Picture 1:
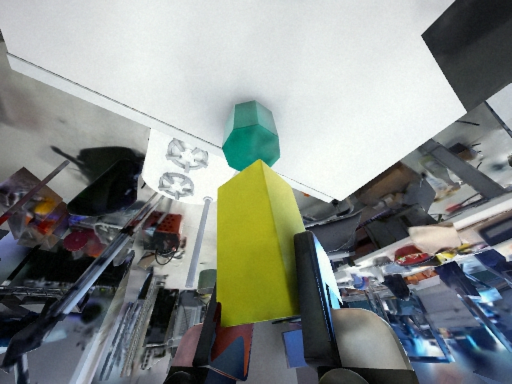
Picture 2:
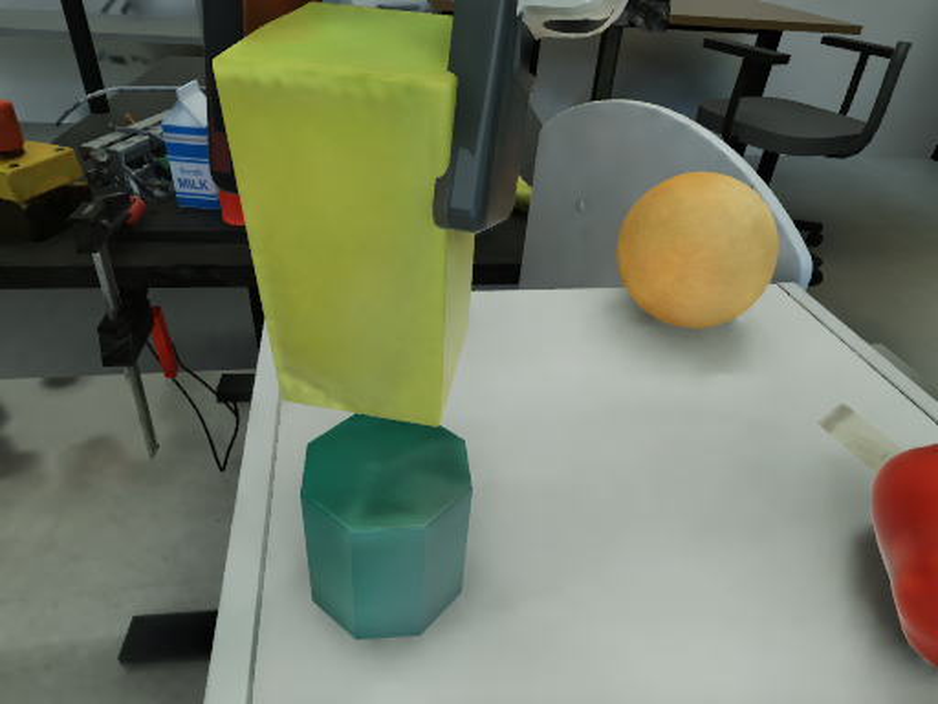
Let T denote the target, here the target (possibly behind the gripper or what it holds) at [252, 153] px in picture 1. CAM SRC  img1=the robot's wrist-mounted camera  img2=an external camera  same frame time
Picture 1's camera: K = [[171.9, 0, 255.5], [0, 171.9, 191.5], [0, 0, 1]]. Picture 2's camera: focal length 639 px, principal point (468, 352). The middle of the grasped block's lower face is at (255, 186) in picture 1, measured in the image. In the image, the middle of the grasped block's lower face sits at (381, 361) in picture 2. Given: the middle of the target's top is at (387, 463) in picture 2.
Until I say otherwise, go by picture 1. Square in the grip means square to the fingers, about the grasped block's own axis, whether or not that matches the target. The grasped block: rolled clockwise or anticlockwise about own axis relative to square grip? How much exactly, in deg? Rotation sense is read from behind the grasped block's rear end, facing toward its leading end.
6° anticlockwise
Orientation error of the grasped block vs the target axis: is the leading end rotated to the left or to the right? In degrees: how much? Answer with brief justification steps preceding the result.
Leading end at (255, 186)
50 mm back along its center line: (271, 287)
If it were straight, that would be at (261, 285)
The difference has a component of 10.1 px to the right
At about 2.69 px/mm, that's 10.1 / 2.69 = 3.8 mm
Its rear end leans asin(3.8 / 50) = 4° that way, so its leading end points to the left
Answer: 4° left
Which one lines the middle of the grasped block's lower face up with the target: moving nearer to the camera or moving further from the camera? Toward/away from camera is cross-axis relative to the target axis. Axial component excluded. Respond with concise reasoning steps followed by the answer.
Picture 1: leading end at (255, 186), target at (252, 153)
Picture 2: leading end at (381, 361), target at (387, 463)
Let g be the gap along the axis, d the offset away from picture 1's camera, and s the offset to the right in picture 1
s ≈ 0.4 mm
In picture 1 it looks 18.2 mm out along the axis: 0.57 g + 0.82 d = 18.2
In picture 2 it looks 20.0 mm out along the axis: 0.71 g - 0.43 d - 0.56 s = 20.0
Solving: g = 29.5 mm, d = 1.7 mm
Answer: Nearer
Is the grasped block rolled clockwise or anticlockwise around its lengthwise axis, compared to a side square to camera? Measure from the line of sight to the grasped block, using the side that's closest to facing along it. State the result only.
Anticlockwise
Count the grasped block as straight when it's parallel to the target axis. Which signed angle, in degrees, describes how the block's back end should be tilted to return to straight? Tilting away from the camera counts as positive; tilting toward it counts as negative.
-6°
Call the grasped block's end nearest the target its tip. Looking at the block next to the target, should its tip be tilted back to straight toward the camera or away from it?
Its tip should be tilted back away from the camera.
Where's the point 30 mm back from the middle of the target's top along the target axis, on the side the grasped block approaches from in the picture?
(254, 184)
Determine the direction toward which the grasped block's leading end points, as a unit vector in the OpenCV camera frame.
[-0.13, -0.79, 0.60]
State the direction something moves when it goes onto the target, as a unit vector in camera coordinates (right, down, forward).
[-0.05, -0.73, 0.68]
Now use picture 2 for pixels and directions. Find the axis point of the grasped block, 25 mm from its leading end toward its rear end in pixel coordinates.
(376, 254)
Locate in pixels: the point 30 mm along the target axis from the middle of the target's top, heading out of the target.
(387, 355)
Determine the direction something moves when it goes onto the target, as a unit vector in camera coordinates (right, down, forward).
[-0.07, 0.82, 0.57]
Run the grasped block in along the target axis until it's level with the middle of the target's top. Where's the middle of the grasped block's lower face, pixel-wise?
(382, 468)
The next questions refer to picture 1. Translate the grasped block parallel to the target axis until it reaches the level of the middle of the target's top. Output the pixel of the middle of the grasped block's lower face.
(252, 155)
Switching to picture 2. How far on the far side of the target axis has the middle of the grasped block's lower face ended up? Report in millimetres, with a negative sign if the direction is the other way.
-1.4
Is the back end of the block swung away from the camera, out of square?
No
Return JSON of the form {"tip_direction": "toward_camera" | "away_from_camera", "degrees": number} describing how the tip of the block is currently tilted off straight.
{"tip_direction": "away_from_camera", "degrees": 7}
